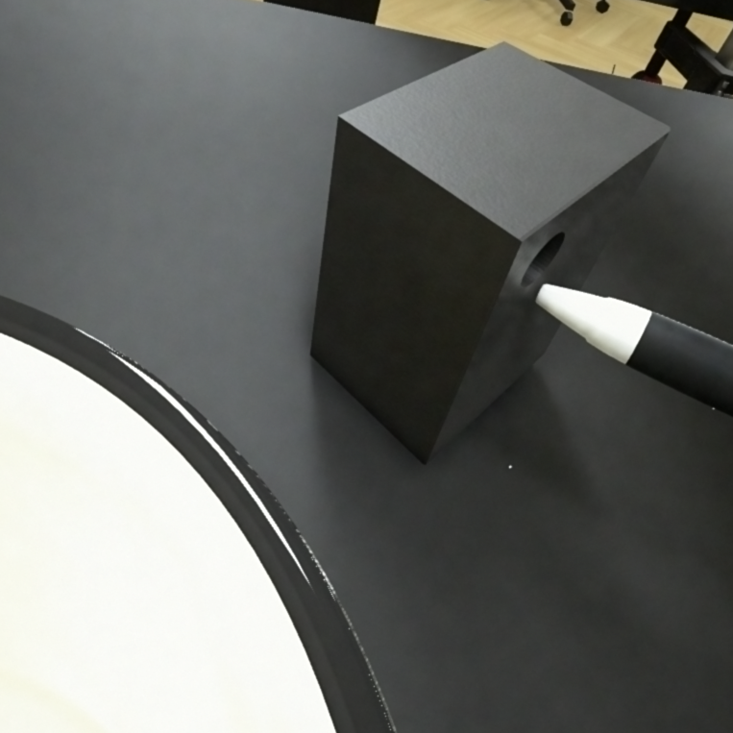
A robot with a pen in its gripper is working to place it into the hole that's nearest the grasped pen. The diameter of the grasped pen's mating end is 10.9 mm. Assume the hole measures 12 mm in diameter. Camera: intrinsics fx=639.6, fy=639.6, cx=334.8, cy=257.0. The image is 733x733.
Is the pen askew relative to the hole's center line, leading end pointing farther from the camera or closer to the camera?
Closer

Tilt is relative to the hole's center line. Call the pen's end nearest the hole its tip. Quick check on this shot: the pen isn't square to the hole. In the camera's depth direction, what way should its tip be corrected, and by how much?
Away from the camera, 6°

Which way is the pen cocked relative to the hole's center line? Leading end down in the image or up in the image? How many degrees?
Down, 11°

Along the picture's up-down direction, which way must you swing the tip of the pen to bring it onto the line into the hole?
Upward

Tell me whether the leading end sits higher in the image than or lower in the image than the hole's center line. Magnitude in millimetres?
Lower, 5.1 mm

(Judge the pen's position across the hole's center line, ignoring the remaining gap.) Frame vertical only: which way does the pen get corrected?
Toward the top

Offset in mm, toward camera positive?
-8.0 mm

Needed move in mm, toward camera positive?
8.0 mm

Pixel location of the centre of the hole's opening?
(542, 260)

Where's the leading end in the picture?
(539, 292)

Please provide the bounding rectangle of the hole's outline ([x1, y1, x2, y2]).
[520, 231, 564, 287]

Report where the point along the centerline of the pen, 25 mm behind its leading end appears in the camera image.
(677, 355)

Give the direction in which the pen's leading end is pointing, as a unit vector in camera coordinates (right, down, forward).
[-0.83, -0.41, 0.38]

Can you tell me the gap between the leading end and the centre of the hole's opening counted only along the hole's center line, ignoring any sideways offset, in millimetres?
1.4 mm

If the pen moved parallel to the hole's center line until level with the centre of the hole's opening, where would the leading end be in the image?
(533, 288)
